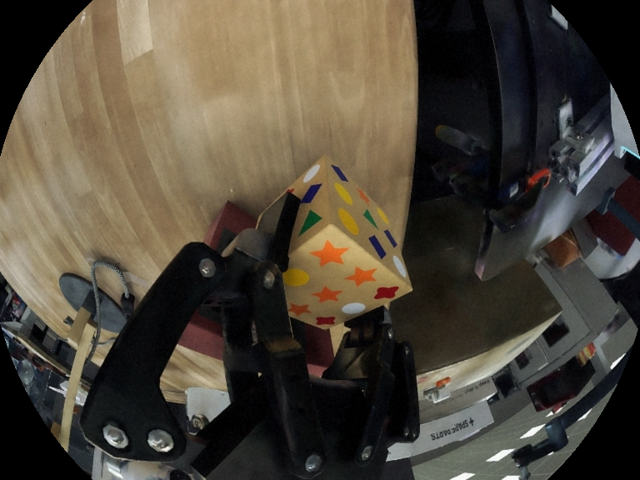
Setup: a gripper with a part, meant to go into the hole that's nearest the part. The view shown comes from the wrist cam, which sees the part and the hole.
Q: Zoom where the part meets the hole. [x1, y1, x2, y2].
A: [140, 70, 430, 360]
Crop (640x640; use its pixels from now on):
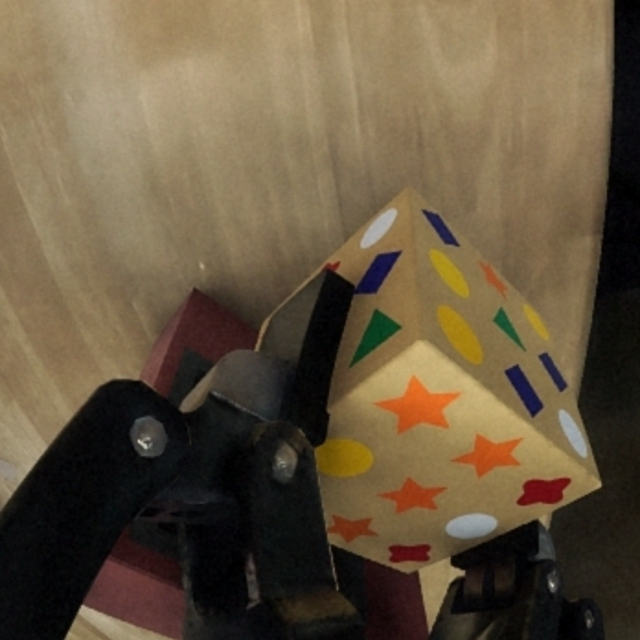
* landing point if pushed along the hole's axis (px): (282, 486)
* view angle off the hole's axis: 49.1°
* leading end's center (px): (330, 447)
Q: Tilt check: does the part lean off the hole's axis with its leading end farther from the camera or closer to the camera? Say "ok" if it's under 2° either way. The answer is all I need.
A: farther
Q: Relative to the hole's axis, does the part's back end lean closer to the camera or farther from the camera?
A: closer
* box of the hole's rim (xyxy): [156, 366, 351, 602]
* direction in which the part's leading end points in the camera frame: [-0.71, 0.51, 0.48]
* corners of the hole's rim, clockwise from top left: (198, 366), (341, 451), (351, 602), (156, 526)
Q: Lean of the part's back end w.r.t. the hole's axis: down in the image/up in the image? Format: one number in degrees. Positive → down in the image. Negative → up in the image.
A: 4.0
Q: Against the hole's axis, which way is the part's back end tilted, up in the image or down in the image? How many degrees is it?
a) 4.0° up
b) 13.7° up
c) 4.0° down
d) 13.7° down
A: c
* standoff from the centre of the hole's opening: 21.1 mm
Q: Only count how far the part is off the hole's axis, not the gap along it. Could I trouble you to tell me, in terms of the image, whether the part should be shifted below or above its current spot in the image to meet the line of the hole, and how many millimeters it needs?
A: Above, 3.6 mm
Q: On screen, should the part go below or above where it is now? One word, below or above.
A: above
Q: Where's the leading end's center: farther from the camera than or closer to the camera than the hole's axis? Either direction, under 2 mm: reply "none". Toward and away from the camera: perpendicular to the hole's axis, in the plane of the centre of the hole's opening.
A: farther
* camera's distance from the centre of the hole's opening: 14.2 cm
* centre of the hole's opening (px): (268, 481)
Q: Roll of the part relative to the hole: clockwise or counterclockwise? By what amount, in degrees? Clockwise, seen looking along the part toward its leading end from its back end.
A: 0.6° clockwise
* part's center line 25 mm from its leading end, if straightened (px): (398, 391)
